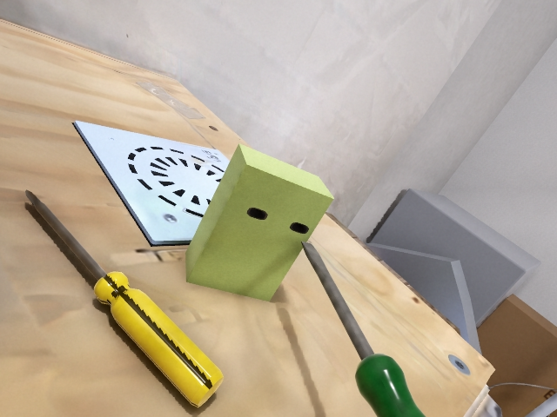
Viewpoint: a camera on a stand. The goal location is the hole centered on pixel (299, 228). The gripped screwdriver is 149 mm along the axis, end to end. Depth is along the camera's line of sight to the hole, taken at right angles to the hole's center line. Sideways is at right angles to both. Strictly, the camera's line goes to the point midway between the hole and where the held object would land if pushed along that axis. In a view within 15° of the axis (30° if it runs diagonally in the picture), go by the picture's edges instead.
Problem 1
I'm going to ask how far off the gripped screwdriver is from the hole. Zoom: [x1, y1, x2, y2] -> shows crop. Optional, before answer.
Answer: [250, 190, 350, 290]
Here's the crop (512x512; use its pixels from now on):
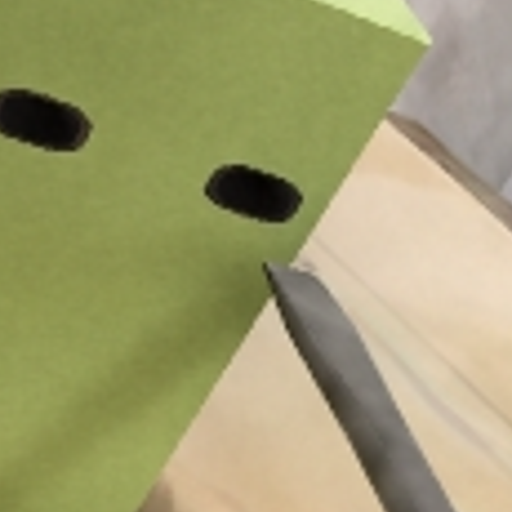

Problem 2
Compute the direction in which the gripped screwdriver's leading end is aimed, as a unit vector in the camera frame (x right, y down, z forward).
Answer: [-0.27, -0.54, 0.80]

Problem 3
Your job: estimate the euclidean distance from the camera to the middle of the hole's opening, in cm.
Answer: 20.7 cm

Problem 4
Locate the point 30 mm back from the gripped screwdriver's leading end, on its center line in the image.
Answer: [391, 461]

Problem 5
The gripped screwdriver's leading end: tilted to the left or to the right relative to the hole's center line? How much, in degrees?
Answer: Left, 1°

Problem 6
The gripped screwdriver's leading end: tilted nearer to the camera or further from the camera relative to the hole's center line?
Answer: Nearer

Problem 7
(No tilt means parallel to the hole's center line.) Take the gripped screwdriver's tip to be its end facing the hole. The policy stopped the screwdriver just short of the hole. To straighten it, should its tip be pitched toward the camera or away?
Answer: Its tip should be pitched away from the camera.

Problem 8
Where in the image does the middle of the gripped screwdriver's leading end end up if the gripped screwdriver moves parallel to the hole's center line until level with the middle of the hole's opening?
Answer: [284, 259]

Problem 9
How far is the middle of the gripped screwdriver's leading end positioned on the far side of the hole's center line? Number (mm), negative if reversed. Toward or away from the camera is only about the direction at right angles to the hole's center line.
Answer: 9.9

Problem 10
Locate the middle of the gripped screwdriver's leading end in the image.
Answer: [290, 271]

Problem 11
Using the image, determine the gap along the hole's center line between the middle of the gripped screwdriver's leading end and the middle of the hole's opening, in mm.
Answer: 2.3 mm

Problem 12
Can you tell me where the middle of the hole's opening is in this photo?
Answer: [254, 194]

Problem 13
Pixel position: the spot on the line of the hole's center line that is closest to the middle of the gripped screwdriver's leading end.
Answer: [260, 205]
